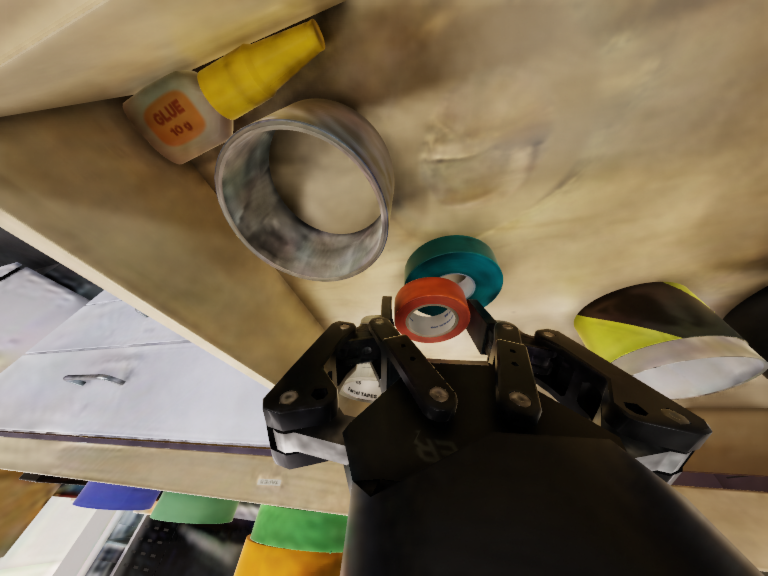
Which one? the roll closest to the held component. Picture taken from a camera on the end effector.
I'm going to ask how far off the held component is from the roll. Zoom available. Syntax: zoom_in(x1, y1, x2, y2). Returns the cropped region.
zoom_in(260, 110, 540, 390)
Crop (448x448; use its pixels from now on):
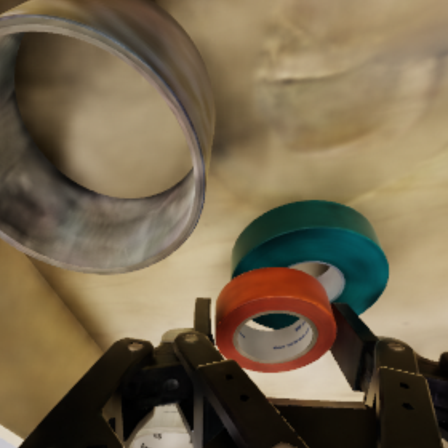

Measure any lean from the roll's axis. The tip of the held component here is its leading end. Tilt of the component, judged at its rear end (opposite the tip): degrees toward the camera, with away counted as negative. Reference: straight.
4°

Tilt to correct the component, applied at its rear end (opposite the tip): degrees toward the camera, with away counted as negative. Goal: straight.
-4°

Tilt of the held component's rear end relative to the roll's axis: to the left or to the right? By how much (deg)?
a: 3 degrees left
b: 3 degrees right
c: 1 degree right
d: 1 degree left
b

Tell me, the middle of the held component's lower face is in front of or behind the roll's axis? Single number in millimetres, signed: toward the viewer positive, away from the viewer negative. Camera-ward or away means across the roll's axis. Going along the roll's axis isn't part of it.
-1.8

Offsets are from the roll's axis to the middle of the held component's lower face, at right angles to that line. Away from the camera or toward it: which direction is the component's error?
Away from the camera.

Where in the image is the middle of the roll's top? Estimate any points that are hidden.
(306, 288)

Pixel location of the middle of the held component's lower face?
(270, 308)

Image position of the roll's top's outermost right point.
(390, 278)

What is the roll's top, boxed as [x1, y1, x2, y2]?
[230, 227, 388, 332]

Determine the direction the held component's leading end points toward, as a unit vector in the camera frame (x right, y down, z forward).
[0.05, -0.67, 0.74]

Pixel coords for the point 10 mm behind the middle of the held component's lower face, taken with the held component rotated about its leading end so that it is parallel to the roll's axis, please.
(271, 325)

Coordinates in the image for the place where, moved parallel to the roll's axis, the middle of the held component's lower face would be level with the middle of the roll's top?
(269, 294)
